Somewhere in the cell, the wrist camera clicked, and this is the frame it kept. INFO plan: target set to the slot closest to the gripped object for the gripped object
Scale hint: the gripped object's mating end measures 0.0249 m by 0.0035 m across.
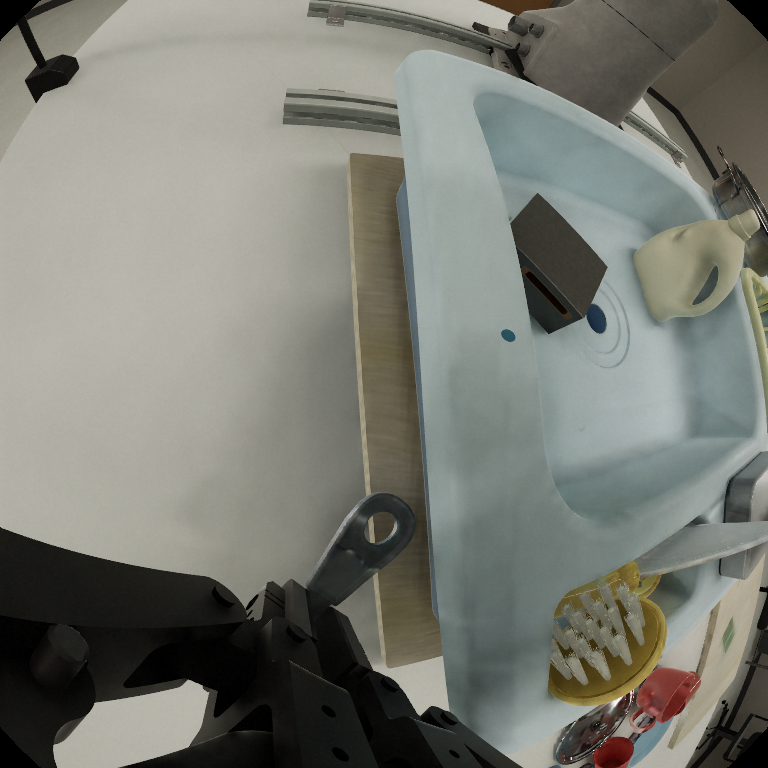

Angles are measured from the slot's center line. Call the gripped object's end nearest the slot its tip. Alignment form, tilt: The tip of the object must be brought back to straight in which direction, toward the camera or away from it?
The tip must be brought back 4.4° toward the camera.

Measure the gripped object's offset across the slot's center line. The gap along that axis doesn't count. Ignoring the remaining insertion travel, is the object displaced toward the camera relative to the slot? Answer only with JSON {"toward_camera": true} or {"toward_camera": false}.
{"toward_camera": false}

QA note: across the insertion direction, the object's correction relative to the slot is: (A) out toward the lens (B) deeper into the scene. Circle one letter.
A

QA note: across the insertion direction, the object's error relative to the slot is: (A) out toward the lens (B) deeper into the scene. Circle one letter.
B
